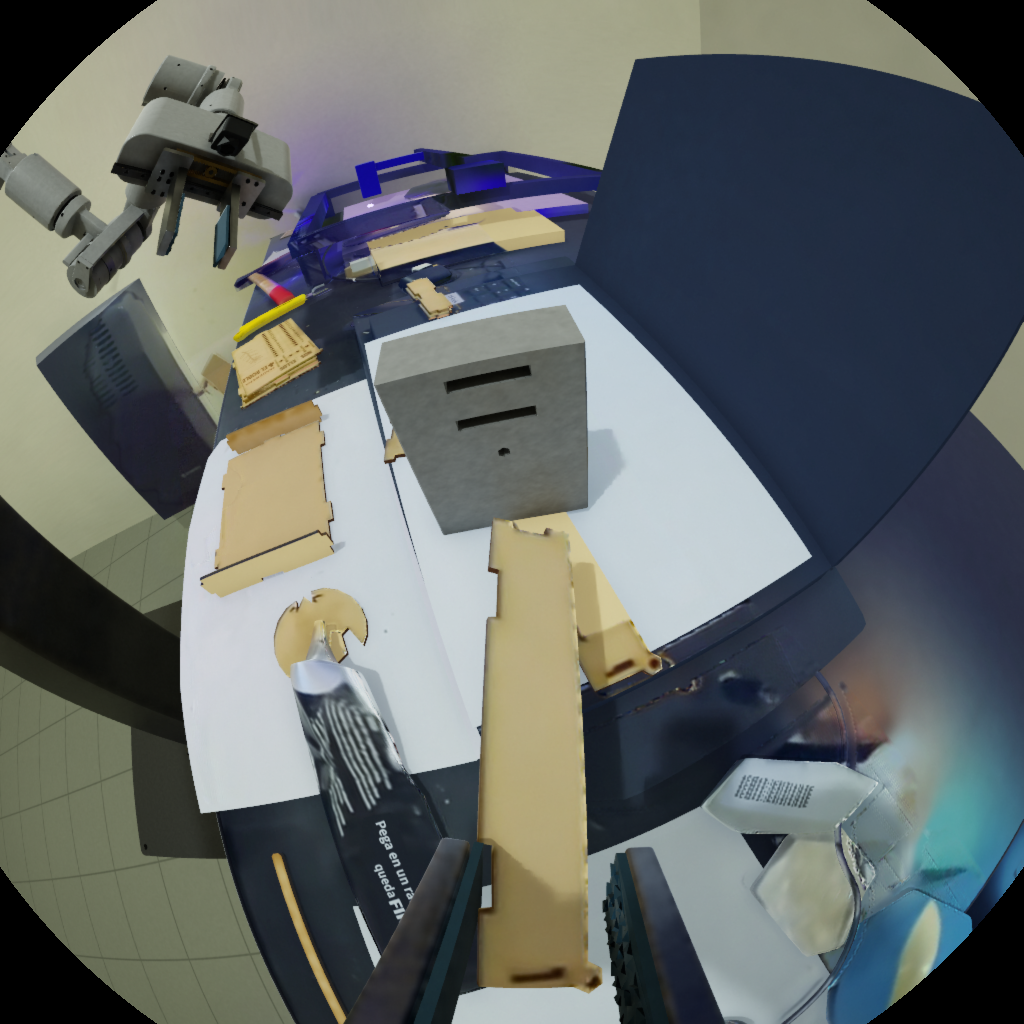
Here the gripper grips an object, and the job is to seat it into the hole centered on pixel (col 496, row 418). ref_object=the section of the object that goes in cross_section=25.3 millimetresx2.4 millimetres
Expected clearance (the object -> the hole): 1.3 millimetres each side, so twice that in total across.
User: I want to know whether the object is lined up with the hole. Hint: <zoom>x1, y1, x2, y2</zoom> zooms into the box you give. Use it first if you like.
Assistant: <zoom>300, 340, 780, 820</zoom>
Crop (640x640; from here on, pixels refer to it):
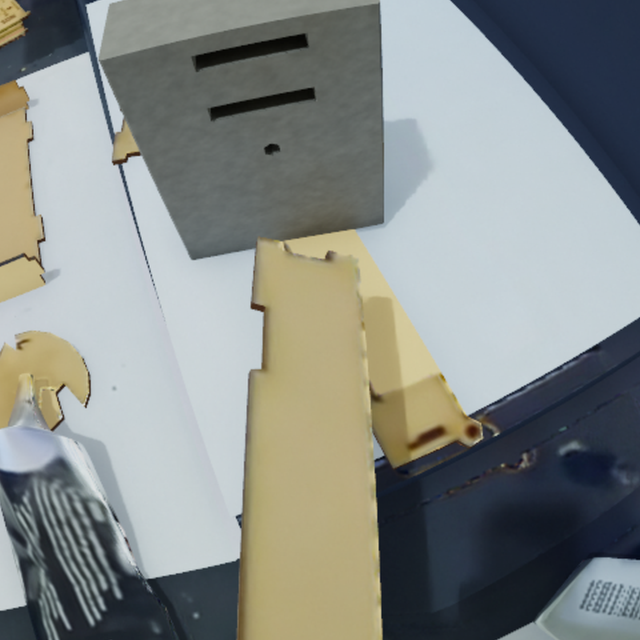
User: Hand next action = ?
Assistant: Swing the object's back end 8 degrees right and 5 degrees to the far side, pivoting on its leading end. Roll it 23 degrees counterclockwise, as seen from its back end. Move the object 4.6 mm left and 16.2 mm to the near side. Then push it straight in.
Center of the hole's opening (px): (262,104)
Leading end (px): (307,248)
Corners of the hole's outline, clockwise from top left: (207,108), (314,87), (316,101), (211,122)
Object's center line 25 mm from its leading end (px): (308,339)
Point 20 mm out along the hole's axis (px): (271,159)
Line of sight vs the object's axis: 50 degrees
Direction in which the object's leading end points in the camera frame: [0.02, -0.75, 0.66]
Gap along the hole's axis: 35.5 mm
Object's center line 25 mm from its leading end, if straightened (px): (326,342)
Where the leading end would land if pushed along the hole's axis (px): (287,144)
